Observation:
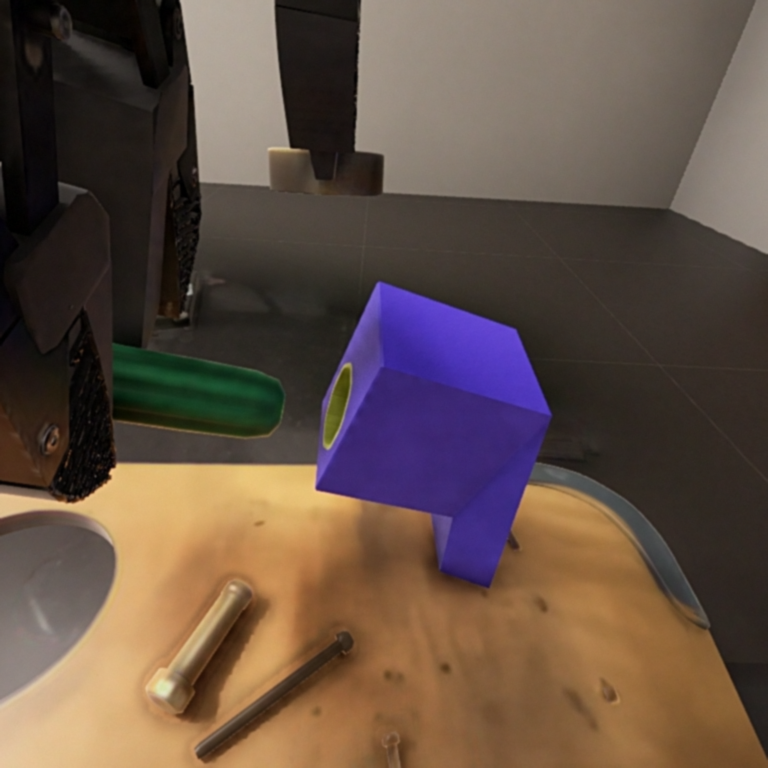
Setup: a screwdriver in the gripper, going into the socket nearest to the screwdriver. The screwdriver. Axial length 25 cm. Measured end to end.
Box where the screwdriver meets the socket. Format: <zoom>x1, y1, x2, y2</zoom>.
<zoom>40, 230, 410, 600</zoom>
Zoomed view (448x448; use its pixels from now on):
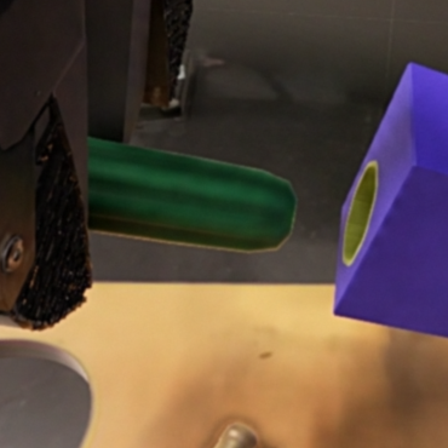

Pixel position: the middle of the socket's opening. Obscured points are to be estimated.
[359, 212]

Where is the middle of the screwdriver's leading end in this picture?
[294, 217]

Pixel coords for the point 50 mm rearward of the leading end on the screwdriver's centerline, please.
[98, 185]

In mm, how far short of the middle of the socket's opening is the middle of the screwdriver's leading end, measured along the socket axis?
16.3 mm

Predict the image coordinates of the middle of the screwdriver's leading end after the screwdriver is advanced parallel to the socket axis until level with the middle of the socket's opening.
[350, 231]

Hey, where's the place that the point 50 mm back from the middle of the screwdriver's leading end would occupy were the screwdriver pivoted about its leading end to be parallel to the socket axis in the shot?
[96, 168]

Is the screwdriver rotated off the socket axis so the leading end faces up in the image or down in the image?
Up

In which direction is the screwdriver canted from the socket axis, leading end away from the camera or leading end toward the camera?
Toward
